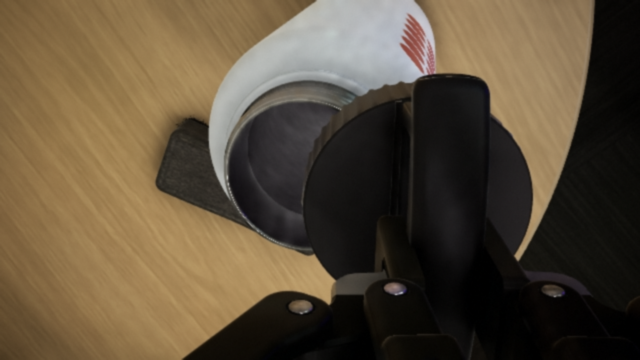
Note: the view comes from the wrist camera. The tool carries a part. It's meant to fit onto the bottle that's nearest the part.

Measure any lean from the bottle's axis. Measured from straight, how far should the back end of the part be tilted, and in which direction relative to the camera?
3°, away from the camera
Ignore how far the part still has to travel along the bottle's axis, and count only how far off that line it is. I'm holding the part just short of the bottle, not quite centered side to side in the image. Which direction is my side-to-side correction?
Leftward.
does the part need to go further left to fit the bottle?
yes
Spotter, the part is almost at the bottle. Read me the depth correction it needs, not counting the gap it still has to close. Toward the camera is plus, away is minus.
-10.9 mm
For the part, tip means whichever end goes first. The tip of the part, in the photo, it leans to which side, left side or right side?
left
